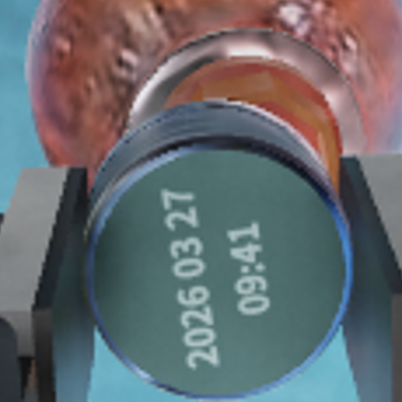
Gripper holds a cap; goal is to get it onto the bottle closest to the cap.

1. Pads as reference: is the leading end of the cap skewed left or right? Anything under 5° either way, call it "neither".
neither
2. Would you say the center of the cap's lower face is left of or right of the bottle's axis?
Left
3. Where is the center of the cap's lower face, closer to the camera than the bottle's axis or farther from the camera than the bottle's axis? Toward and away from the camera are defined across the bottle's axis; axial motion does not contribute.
Closer
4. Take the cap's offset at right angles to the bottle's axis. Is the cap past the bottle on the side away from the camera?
No
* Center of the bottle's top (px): (255, 177)
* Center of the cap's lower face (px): (212, 223)
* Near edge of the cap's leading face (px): (187, 102)
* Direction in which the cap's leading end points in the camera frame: [-0.04, -0.10, 0.99]
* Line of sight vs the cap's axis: 19°
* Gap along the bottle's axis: 20.7 mm
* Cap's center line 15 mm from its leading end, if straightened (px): (219, 274)
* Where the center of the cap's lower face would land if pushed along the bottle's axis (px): (204, 167)
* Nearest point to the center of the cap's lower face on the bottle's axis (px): (270, 235)
